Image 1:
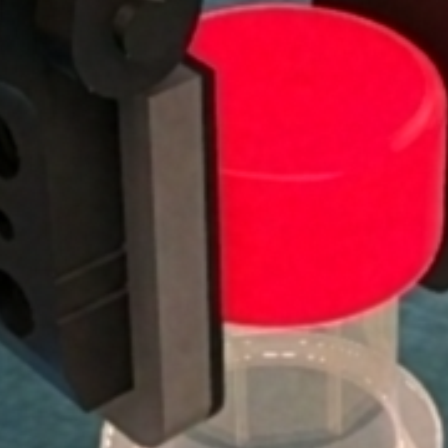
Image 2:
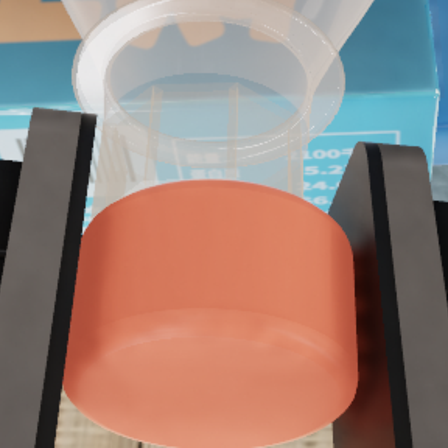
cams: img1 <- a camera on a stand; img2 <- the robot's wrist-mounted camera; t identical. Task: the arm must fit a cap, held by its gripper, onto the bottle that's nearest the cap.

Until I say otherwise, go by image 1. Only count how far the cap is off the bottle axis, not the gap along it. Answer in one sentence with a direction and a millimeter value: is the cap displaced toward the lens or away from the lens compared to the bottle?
It is displaced 1.4 mm away from the lens.
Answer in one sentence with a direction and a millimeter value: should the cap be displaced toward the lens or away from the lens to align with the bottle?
It should be displaced 1.4 mm toward the lens.
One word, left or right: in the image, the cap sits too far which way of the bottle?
right
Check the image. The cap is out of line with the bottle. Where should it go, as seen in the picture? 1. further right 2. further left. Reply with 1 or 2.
2
